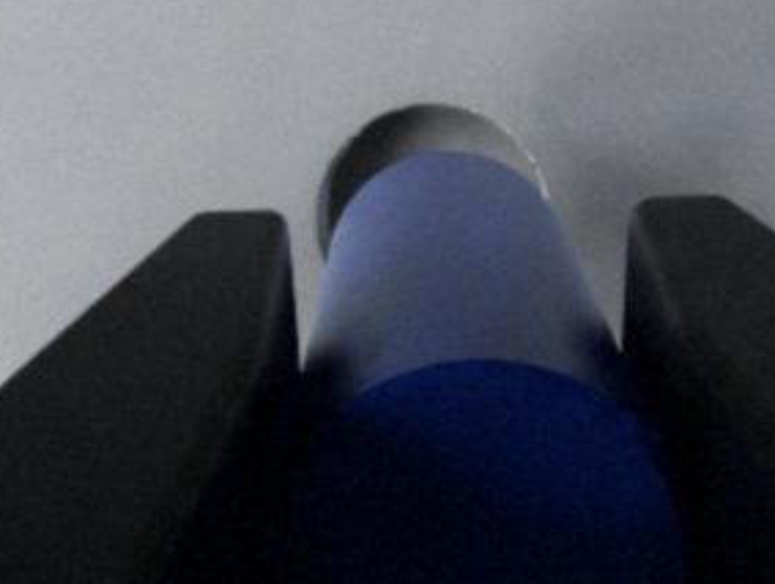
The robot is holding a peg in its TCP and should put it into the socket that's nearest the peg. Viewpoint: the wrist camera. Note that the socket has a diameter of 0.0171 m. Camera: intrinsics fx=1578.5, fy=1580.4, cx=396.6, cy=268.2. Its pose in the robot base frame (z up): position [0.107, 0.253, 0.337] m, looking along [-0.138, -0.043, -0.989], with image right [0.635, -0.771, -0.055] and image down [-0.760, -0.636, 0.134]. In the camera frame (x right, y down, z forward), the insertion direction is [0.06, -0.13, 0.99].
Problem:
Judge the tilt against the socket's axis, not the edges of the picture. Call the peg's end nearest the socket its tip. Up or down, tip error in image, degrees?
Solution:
Up 6°

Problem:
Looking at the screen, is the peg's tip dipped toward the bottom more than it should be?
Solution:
No

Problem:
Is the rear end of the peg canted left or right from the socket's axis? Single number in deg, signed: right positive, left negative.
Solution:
+3

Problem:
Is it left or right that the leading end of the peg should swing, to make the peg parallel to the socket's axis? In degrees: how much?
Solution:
Right, 3 deg

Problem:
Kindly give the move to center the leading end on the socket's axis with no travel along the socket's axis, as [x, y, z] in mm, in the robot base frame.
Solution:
[0.6, 2.4, 0.0]

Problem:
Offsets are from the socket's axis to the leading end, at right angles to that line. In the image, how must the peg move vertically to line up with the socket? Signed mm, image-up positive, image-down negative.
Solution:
+2.0 mm

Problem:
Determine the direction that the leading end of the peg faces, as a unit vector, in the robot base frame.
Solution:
[0.04, 0.10, -0.99]

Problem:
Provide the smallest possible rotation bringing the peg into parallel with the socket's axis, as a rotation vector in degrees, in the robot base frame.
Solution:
[-6, 3, 0]
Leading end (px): (448, 268)
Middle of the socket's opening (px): (432, 220)
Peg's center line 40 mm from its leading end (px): (471, 484)
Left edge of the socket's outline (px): (317, 219)
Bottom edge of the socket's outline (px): (432, 334)
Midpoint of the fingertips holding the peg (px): (426, 305)
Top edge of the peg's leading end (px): (449, 149)
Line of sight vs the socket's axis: 6 deg
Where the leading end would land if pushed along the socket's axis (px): (452, 246)
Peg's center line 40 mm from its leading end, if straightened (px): (426, 395)
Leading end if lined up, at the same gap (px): (426, 239)
